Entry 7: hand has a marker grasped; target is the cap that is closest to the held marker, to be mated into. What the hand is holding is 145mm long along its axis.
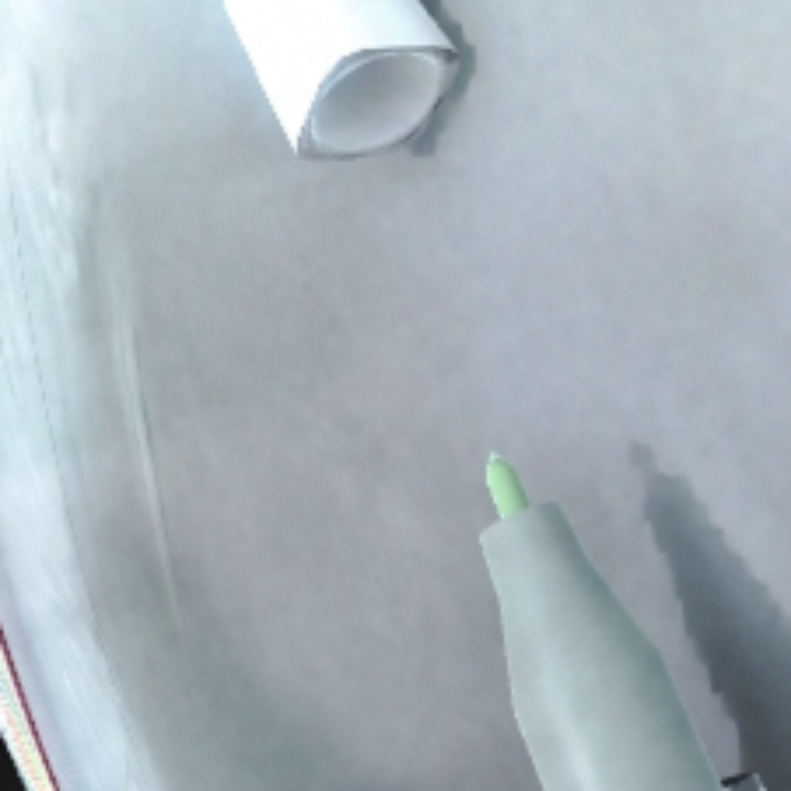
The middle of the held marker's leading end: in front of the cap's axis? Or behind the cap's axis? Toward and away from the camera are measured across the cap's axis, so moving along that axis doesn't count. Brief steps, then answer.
Leading end at [491, 450], cap at [377, 105]
Gap along the axis ≈ 34.7 mm
Pushed straight in, it lands at [308, 126]
Its miss has a component of 16.4 px toward the viewer
Scale that way ≈ 6.43 px/mm
Offset = 16.4 / 6.43 = 2.6 mm
=> in front
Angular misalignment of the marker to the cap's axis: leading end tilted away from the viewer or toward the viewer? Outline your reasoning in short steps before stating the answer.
If it were straight, the marker would be seen about 75° from end-on
It's seen about 73° from end-on
Its back end leans 75 - 73 = 2° toward the viewer, so its leading end points away from the viewer
=> away
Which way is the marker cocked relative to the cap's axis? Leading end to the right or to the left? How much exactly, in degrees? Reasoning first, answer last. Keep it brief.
Leading end at [491, 450]
20 mm back along its center line: [593, 696]
If it were straight, that would be at [621, 682]
The difference has a component of 30.2 px to the left
At about 13.71 px/mm, that's 30.2 / 13.71 = 2.2 mm
Its back end leans asin(2.2 / 20) = 6° that way, so its leading end points to the right
=> right, 6 degrees
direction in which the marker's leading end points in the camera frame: [-0.38, -0.91, 0.17]
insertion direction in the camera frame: [-0.49, -0.86, 0.13]
